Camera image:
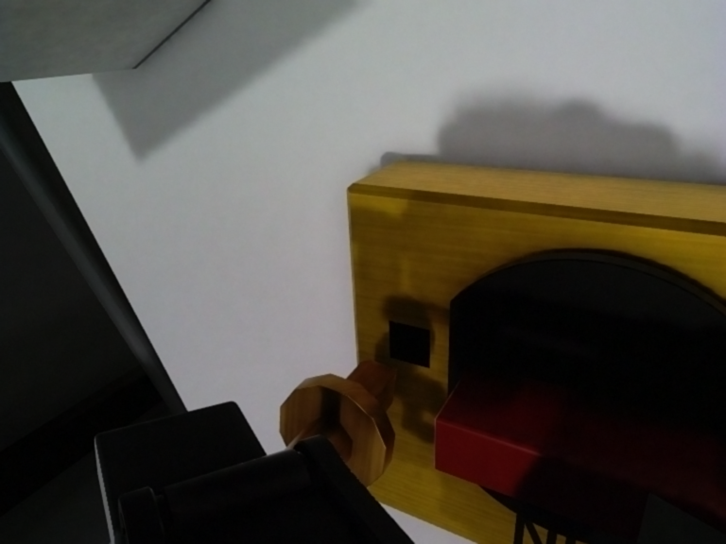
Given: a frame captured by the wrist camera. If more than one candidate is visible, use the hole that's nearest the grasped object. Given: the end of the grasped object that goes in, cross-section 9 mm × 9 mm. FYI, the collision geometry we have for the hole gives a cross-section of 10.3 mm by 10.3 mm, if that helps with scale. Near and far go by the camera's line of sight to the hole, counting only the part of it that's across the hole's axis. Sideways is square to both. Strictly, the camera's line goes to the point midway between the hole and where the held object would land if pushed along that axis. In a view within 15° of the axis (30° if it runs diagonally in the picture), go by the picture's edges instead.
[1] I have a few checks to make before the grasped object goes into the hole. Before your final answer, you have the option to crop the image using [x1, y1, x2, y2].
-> [270, 250, 480, 460]
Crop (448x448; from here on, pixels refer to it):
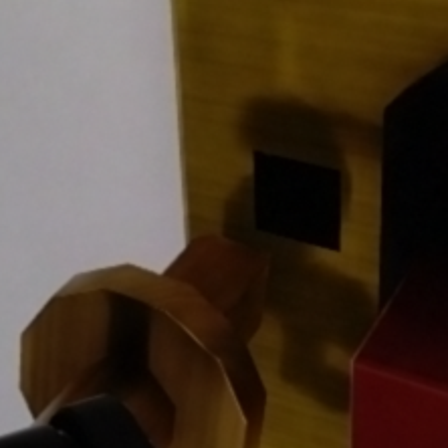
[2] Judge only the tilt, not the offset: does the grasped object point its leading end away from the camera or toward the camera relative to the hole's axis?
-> Away
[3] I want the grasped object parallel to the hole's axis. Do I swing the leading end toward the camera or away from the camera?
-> Toward
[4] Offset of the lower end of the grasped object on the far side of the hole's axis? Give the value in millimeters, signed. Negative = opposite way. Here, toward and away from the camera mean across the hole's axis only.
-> 0.3
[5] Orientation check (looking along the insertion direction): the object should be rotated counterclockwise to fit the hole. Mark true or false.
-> True
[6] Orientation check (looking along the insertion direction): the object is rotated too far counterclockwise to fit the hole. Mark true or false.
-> False
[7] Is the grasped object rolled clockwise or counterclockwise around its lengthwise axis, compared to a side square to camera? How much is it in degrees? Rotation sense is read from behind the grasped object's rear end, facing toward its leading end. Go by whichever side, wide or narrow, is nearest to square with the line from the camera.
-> 27° counterclockwise
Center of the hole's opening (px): [296, 200]
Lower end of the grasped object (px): [238, 268]
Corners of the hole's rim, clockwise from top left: [257, 154], [336, 173], [335, 247], [259, 226]
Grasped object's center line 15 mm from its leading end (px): [181, 338]
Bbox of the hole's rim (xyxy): [257, 154, 336, 247]
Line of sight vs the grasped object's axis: 38°
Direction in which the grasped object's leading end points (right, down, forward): [0.42, -0.31, 0.85]
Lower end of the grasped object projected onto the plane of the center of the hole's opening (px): [295, 202]
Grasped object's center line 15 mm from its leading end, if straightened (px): [171, 346]
